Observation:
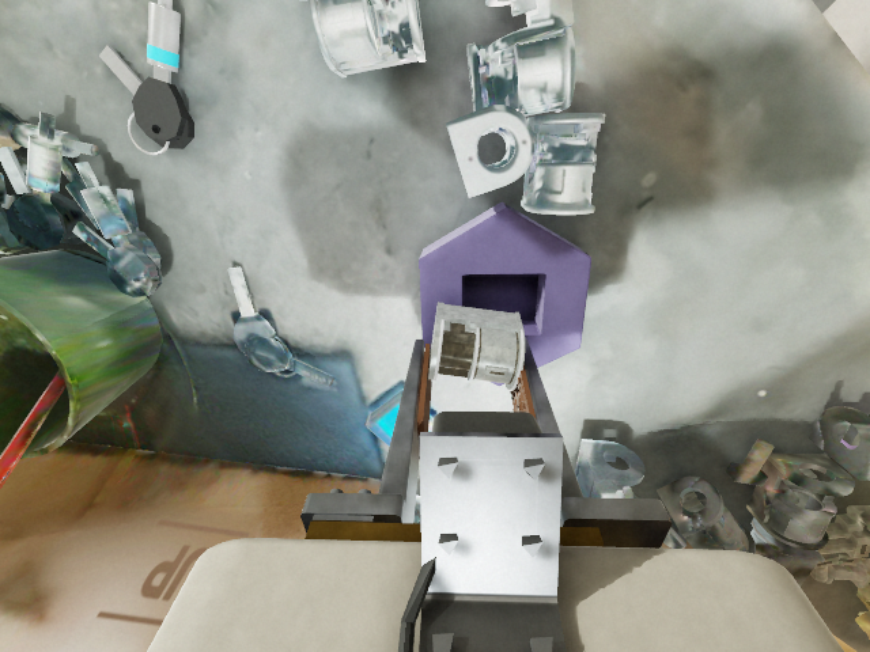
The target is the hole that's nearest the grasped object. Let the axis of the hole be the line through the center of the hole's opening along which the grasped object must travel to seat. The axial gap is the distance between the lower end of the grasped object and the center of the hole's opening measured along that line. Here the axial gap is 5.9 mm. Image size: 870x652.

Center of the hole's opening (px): (502, 305)
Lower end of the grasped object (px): (473, 333)
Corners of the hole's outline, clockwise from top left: (461, 274), (546, 273), (541, 335), (461, 334)
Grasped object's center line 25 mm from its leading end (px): (475, 366)
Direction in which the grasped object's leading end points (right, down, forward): [0.05, -0.53, 0.85]
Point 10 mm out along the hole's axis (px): (504, 313)
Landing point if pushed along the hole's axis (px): (472, 328)
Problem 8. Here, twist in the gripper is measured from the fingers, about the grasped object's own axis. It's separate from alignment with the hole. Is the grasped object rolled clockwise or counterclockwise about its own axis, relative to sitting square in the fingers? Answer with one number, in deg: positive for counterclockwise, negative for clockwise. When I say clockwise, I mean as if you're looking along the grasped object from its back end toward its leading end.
-8.8
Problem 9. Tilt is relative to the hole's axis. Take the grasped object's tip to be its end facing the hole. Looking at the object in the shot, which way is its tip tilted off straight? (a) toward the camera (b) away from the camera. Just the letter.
a
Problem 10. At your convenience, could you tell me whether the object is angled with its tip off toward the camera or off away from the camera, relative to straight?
Toward
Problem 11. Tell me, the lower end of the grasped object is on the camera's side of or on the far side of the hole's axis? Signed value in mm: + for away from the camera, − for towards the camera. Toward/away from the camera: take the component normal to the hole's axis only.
9.3
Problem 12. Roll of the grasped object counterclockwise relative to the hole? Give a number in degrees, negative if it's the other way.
-9.0
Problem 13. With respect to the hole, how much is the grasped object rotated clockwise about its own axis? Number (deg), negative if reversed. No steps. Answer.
9.0
